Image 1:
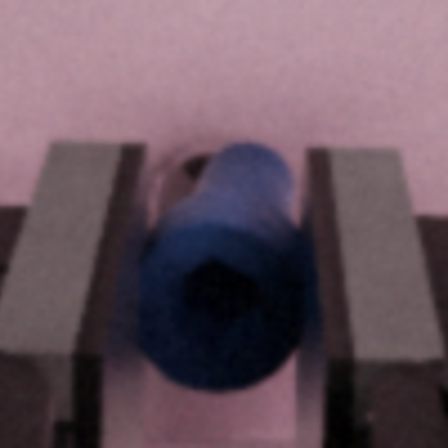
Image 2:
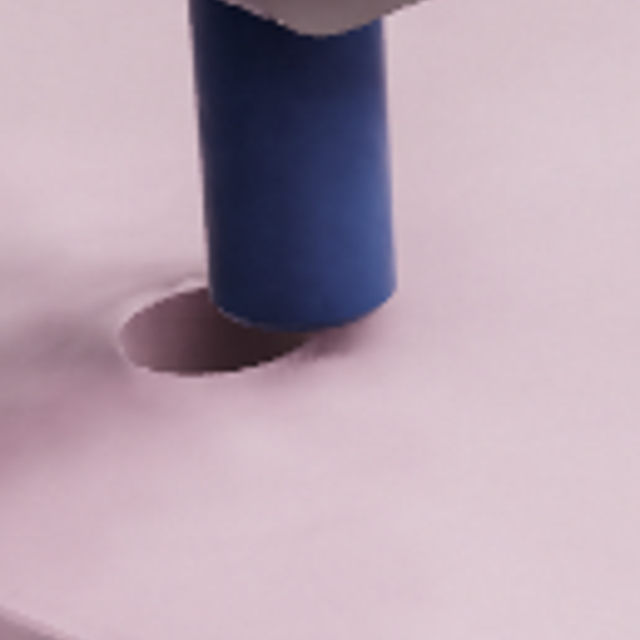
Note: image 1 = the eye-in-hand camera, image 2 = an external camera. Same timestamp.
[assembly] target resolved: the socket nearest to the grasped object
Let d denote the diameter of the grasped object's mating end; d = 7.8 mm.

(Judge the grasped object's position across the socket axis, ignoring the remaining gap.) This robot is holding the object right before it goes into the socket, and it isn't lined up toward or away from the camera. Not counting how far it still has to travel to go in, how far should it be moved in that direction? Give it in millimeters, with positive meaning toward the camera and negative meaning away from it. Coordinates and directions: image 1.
-2.8 mm

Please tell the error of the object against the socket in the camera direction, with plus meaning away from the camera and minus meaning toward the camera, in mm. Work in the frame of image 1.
-2.8 mm

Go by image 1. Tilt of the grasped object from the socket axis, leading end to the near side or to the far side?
Far side
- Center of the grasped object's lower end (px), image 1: (248, 187)
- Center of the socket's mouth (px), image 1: (210, 204)
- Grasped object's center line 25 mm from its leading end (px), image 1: (218, 301)
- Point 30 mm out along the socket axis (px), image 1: (163, 377)
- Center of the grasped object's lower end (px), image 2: (303, 298)
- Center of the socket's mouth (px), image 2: (219, 325)
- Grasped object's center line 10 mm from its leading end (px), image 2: (289, 67)
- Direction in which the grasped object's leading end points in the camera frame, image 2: [0.07, 0.89, 0.44]
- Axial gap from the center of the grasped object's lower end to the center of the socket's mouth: 1.2 mm
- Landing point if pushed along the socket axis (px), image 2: (307, 325)
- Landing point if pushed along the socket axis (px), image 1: (249, 181)
